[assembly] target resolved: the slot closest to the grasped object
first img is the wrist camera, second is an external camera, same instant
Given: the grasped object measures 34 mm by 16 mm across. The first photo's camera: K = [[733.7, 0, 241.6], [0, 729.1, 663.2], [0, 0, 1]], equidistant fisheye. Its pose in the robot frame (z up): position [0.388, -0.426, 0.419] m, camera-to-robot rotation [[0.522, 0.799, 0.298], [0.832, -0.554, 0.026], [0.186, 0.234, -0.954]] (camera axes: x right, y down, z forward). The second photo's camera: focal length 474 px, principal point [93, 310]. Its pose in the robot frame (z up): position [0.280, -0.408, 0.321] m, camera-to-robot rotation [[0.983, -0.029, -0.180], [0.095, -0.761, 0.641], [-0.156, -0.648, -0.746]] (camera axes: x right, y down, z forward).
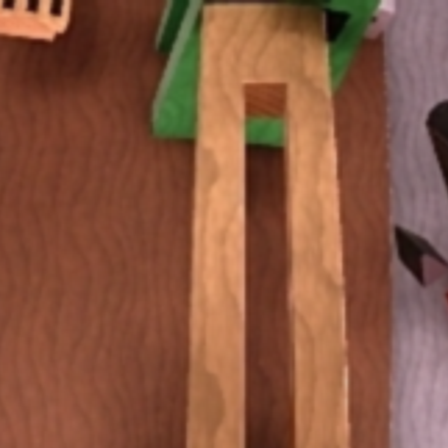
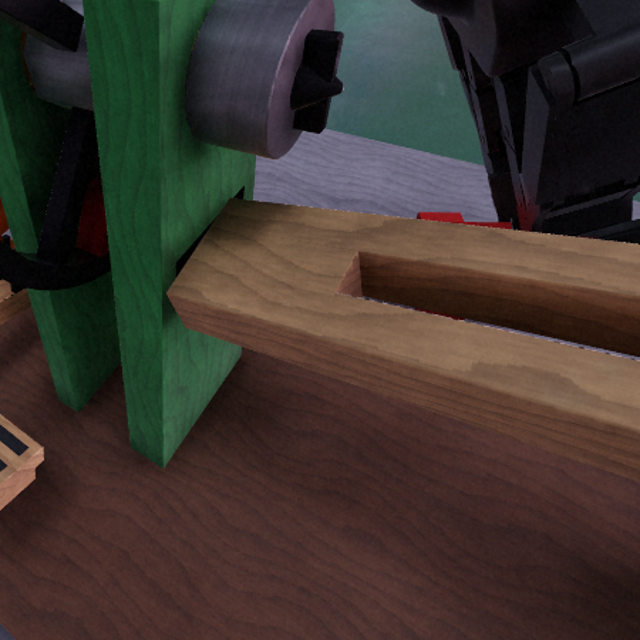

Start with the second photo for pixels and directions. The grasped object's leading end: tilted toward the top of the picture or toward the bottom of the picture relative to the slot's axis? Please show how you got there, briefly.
Leading end at [206, 262]
50 mm back along its center line: [421, 310]
If it were straight, that would be at [412, 340]
The difference has a component of 31.7 px toward the top of the picture
At about 4.94 px/mm, that's 31.7 / 4.94 = 6.4 mm
Its back end leans asin(6.4 / 50) = 7° that way, so its leading end points toward the bottom of the picture
Answer: Down
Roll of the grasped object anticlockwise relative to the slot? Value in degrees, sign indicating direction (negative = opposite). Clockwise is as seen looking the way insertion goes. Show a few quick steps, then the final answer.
Across its leading end, its midline runs from [174, 311] to [236, 216]
Matched to the slot, that would run from [170, 302] to [238, 226]
So it's rolled about 12° anticlockwise
Answer: 12
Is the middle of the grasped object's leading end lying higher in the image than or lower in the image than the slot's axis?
Lower
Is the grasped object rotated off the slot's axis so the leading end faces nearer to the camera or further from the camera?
Further
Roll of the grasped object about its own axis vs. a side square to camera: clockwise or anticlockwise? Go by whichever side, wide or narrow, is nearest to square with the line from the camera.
Clockwise
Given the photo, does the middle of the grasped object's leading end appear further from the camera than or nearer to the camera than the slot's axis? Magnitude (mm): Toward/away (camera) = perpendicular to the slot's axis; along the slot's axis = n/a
4.9 mm nearer
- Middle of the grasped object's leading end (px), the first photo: [263, 20]
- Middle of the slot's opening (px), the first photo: [284, 19]
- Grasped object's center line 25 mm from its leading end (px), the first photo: [264, 73]
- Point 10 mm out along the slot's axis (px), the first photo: [285, 43]
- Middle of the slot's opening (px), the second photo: [211, 246]
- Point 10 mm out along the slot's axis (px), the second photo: [245, 258]
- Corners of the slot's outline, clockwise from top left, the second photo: [244, 186], [239, 233], [179, 306], [177, 262]
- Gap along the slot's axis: 2.1 mm
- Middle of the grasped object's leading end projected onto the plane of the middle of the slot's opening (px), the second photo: [199, 259]
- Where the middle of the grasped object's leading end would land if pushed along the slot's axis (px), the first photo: [263, 15]
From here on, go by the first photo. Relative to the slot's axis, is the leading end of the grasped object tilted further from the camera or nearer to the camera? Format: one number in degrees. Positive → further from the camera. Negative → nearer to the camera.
13
